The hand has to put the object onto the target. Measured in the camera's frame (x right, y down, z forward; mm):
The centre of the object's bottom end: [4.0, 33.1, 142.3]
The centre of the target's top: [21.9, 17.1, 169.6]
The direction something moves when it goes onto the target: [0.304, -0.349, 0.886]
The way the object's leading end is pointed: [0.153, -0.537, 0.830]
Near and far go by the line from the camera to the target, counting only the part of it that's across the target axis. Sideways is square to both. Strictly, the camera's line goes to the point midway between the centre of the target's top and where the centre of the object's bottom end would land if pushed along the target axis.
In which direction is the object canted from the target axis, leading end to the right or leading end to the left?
Left
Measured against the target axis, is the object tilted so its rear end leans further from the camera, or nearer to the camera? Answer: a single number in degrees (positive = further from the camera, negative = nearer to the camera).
8
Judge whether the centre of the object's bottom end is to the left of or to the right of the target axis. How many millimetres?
5.5 mm left
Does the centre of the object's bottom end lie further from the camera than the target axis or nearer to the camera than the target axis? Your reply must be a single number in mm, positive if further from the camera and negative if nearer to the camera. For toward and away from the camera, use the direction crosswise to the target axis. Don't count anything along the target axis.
7.1
